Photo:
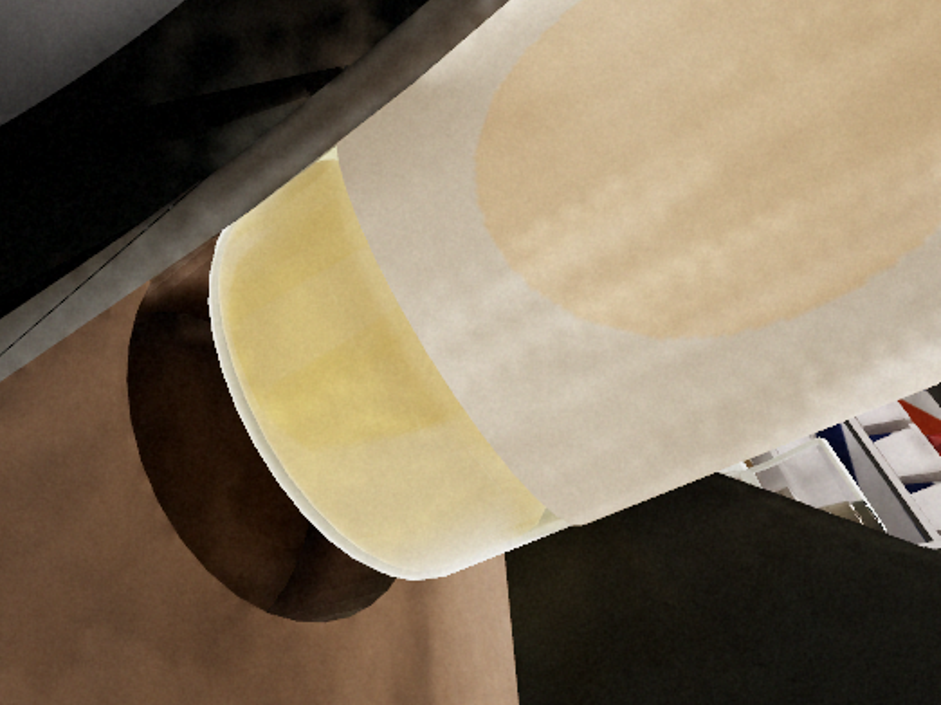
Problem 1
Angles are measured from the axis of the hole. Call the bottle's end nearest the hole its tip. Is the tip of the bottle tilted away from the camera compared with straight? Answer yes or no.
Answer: no

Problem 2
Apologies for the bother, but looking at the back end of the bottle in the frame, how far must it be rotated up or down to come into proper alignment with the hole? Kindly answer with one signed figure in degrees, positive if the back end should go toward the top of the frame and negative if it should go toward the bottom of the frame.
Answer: -3°

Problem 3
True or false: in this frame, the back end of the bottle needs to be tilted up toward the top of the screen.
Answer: False
